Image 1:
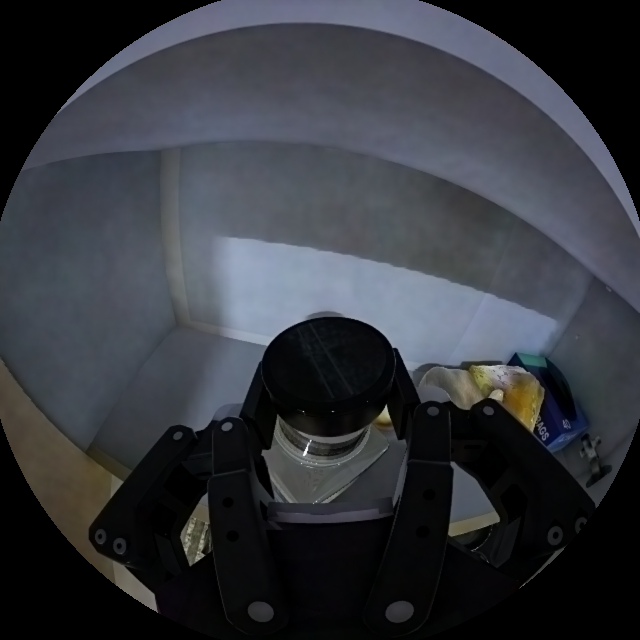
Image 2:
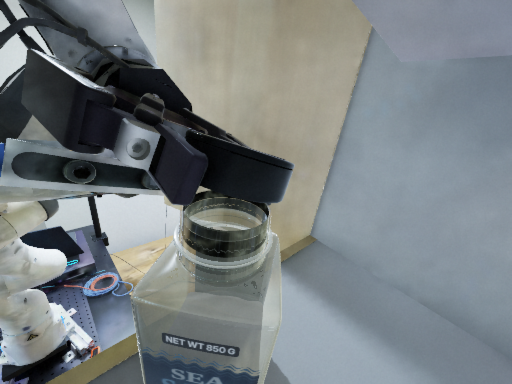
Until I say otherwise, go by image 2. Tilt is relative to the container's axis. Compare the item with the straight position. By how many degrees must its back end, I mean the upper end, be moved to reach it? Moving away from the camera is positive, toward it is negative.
-10°

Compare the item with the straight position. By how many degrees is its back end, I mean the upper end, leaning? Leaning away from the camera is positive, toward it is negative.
+10°

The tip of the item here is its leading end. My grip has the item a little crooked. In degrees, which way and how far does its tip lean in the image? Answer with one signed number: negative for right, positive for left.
10°

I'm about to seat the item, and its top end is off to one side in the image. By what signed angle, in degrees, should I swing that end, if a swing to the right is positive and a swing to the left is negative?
-10°

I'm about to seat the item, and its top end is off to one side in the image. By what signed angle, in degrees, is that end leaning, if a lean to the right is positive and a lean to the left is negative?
10°

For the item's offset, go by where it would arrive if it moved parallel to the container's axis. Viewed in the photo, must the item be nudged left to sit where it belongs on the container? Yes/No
Yes

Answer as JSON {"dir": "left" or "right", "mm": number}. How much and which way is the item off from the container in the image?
{"dir": "right", "mm": 1.4}

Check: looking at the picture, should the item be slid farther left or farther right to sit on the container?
Farther left
